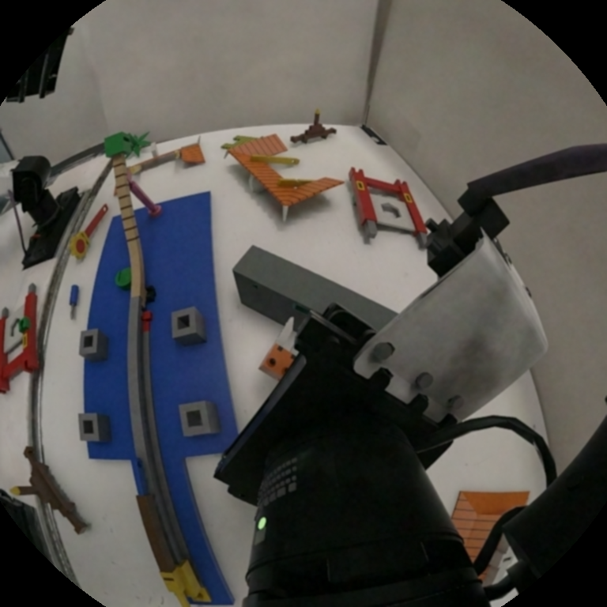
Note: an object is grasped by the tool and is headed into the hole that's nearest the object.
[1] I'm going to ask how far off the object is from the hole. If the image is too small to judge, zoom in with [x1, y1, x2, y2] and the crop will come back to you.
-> [230, 290, 360, 420]
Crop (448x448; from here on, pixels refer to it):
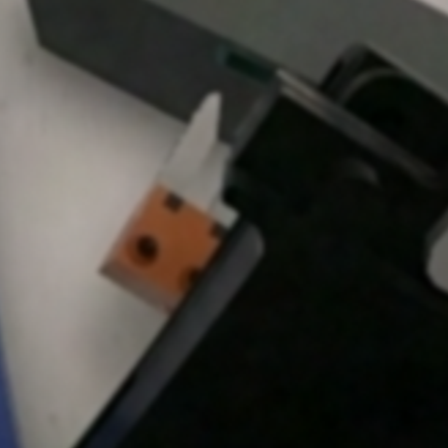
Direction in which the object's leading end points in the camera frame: [0.43, -0.72, 0.54]
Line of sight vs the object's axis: 62°
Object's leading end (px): (243, 116)
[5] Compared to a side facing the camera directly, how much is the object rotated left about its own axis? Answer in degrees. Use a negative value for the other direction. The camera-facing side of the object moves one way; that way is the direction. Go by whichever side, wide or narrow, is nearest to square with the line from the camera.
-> -8
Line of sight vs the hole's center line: 64°
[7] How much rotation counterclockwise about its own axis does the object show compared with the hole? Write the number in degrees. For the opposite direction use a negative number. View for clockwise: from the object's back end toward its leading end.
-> -16
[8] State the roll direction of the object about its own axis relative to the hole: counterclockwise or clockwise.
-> Clockwise
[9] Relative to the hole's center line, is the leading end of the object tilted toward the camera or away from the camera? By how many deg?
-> Away, 6°
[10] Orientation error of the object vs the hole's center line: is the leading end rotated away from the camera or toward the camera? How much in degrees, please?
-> Away, 6°
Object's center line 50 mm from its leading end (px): (147, 286)
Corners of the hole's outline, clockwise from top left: (224, 46), (313, 90), (308, 107), (222, 64)
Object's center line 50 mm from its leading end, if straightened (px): (144, 289)
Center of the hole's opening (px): (267, 77)
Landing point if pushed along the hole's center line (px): (266, 77)
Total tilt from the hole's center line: 6°
